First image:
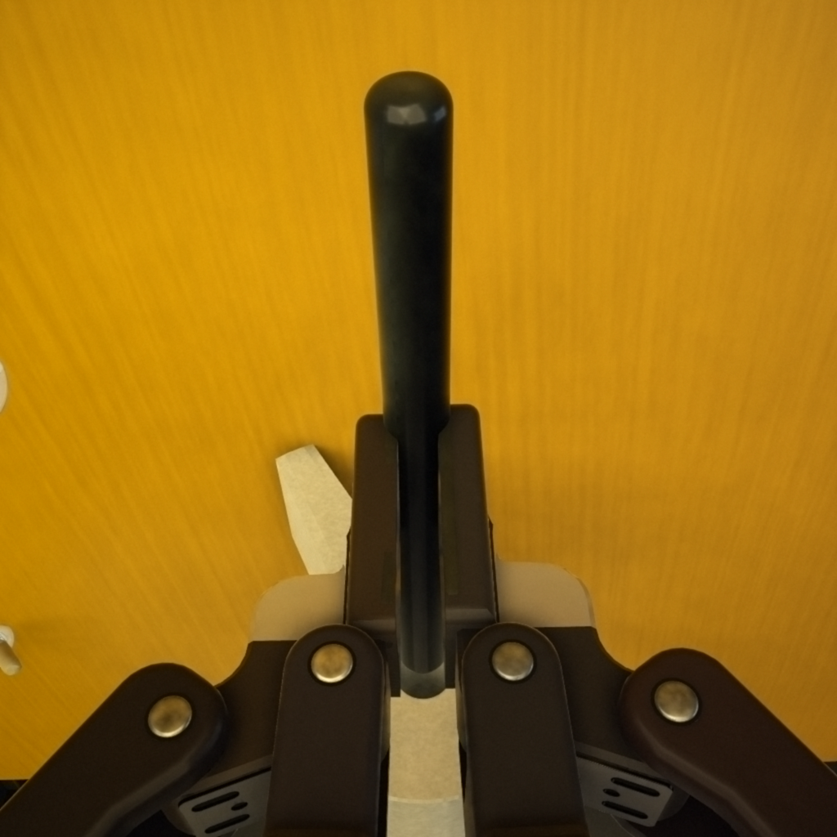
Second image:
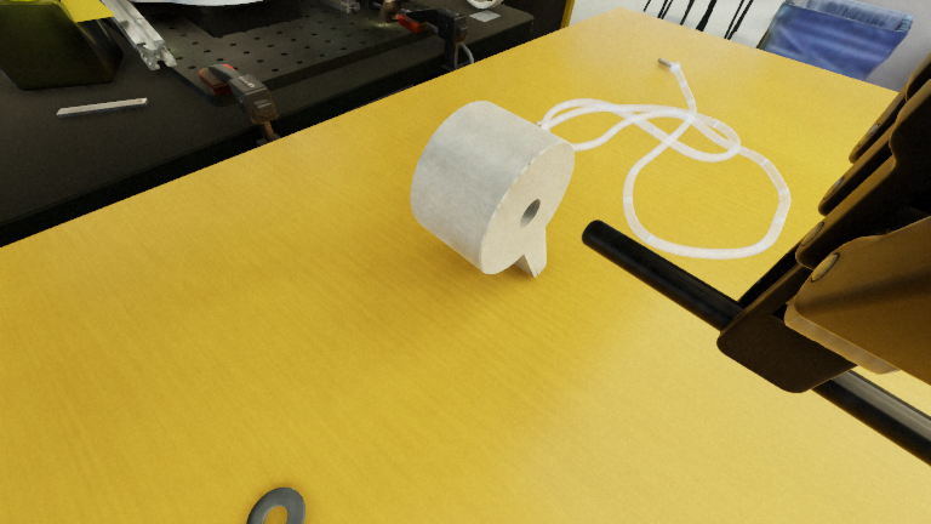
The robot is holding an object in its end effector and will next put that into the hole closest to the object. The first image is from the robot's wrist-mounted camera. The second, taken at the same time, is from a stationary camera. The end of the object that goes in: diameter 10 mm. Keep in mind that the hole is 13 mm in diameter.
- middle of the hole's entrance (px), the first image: [423, 672]
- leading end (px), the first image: [422, 656]
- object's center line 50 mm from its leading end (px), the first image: [419, 505]
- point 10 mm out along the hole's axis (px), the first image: [422, 650]
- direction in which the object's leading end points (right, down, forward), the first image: [0.02, 0.69, 0.72]
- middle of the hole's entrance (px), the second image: [530, 213]
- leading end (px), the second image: [586, 228]
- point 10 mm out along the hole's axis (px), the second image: [551, 226]
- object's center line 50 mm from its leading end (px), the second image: [732, 319]
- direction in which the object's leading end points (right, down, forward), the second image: [-0.72, -0.57, 0.40]
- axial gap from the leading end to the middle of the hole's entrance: 22.6 mm
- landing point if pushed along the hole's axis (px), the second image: [534, 197]
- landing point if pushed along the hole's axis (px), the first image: [425, 707]
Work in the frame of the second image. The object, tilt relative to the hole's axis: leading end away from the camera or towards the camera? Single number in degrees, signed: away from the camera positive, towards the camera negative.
0.6
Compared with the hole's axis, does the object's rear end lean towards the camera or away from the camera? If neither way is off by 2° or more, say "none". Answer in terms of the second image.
none
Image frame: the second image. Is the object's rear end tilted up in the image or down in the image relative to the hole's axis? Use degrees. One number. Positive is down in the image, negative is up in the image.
0.6
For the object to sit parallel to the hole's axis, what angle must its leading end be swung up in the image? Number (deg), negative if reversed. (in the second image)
-0.6
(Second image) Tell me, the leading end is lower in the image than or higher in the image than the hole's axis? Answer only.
higher
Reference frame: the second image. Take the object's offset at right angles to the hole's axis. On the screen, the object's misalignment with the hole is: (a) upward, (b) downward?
(a) upward
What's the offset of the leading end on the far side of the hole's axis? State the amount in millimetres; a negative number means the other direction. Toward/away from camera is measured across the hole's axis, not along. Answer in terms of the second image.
-6.1
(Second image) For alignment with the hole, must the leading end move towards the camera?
no
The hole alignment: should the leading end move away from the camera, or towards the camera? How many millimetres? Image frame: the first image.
away, 8.6 mm
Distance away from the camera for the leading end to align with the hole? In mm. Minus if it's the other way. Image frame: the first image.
8.6
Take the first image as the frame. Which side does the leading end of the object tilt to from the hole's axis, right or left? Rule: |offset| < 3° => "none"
none
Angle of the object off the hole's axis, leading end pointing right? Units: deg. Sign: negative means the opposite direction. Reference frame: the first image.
-0.8
